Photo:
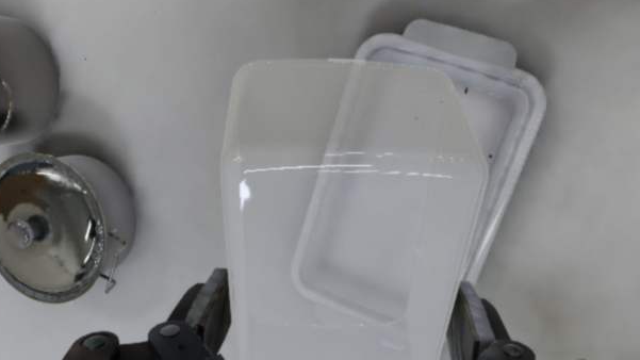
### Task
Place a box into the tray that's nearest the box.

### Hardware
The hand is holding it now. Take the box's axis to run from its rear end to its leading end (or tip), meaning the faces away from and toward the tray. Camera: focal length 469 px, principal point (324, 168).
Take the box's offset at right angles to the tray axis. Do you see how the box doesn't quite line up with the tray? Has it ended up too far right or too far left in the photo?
It's ended up too far left.
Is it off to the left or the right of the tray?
left
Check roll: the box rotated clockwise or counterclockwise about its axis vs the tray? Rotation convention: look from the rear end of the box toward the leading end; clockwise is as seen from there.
Counterclockwise
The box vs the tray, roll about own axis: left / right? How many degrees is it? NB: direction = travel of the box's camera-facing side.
Left, 12 degrees
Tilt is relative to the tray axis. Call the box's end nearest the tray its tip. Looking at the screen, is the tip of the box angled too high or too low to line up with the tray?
Too high
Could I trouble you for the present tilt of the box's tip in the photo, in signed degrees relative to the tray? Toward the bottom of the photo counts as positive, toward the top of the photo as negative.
-23°
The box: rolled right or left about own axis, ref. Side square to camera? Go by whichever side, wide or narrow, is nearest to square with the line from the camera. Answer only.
Right
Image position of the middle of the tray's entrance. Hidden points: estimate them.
(405, 196)
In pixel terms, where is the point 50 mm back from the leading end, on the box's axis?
(340, 298)
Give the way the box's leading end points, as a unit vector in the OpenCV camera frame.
[-0.03, -0.52, 0.86]
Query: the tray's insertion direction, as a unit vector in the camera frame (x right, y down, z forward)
[0.26, -0.14, 0.96]
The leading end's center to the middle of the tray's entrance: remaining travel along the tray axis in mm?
Hard to tell when looking along the axis: roughly 39 to 65 mm. A side view would settle it.
